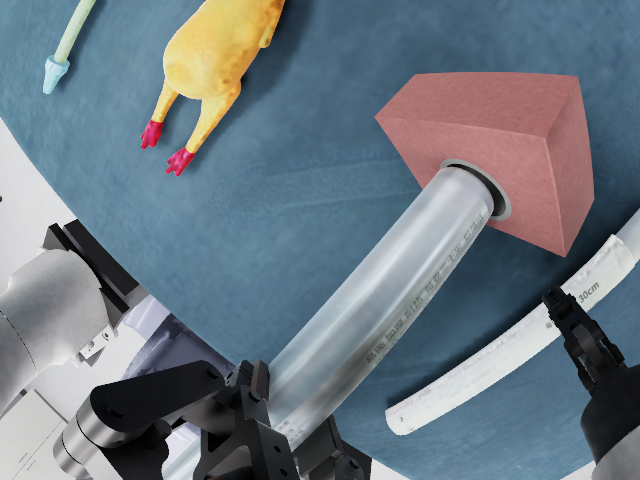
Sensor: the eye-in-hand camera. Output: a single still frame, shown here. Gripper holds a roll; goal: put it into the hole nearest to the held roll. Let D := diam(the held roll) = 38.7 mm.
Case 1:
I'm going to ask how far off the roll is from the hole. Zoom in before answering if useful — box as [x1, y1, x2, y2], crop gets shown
[220, 50, 580, 410]
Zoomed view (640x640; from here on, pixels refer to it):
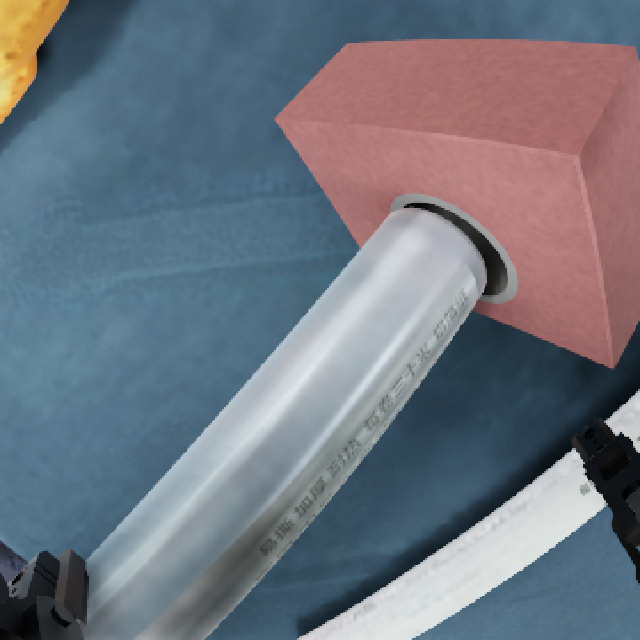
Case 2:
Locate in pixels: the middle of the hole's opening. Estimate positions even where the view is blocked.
[452, 250]
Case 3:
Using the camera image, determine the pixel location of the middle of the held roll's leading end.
[437, 251]
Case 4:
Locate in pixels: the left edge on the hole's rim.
[400, 211]
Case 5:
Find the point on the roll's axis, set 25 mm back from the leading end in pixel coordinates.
[395, 306]
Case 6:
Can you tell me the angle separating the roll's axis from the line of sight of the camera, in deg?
57
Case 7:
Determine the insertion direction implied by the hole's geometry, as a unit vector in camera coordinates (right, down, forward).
[0.66, -0.75, 0.06]
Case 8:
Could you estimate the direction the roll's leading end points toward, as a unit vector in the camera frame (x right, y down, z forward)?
[0.67, -0.72, 0.17]
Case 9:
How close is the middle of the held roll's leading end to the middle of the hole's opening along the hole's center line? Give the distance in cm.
0.30 cm
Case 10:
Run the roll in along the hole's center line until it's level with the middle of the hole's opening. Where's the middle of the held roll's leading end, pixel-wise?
[442, 244]
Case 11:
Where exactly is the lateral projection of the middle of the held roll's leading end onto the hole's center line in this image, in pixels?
[447, 257]
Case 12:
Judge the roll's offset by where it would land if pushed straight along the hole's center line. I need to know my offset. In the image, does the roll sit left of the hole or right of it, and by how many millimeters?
Left of it, 3.8 mm
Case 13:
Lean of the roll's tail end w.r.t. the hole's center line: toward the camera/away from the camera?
Toward
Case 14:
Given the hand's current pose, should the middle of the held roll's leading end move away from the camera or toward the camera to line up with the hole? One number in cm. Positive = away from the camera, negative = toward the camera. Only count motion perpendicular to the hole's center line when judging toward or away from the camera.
-0.07
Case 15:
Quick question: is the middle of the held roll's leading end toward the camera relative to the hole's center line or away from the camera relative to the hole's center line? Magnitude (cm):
0.07 cm away
